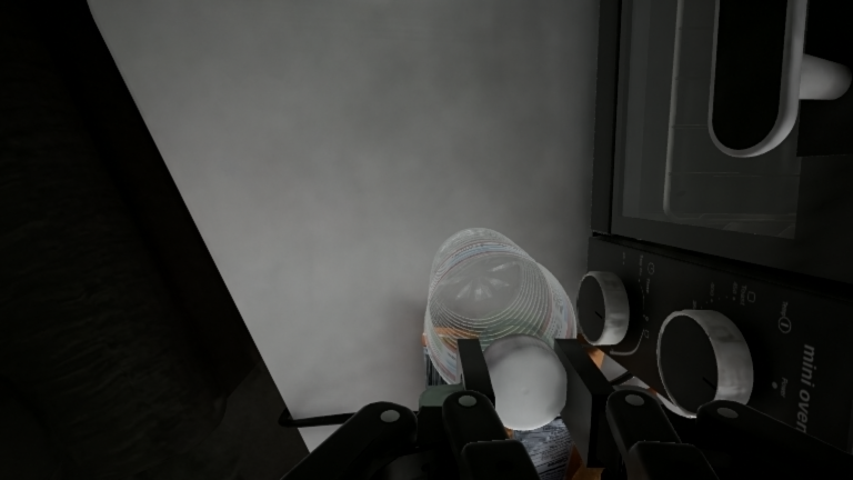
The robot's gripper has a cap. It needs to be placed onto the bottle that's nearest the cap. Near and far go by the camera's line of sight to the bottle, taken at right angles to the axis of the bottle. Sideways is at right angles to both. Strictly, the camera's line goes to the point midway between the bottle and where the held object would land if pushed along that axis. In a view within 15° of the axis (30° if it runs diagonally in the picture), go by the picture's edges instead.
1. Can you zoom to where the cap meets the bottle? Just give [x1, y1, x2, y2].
[410, 300, 570, 460]
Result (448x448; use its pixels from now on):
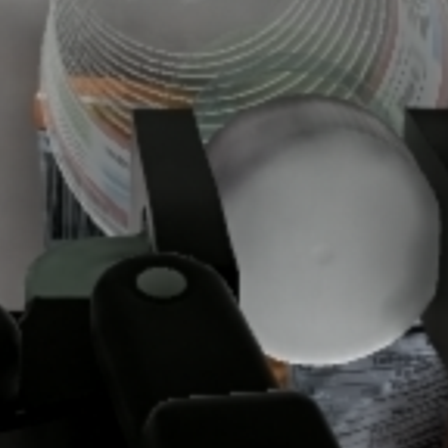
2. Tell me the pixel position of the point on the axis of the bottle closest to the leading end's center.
(303, 208)
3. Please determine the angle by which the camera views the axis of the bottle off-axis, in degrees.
22 degrees
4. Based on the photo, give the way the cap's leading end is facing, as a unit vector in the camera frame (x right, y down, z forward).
[-0.02, -0.18, 0.98]
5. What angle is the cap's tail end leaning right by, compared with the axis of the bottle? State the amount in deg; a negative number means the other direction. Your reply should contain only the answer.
1
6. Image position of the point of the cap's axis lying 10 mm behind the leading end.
(321, 249)
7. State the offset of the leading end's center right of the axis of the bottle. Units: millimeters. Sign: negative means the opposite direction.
0
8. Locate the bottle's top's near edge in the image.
(245, 63)
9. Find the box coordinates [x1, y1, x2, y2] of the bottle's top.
[172, 55, 402, 276]
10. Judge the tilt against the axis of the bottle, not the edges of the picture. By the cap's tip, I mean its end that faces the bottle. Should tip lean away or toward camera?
away
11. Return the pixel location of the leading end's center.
(302, 208)
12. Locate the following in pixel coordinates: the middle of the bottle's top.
(287, 167)
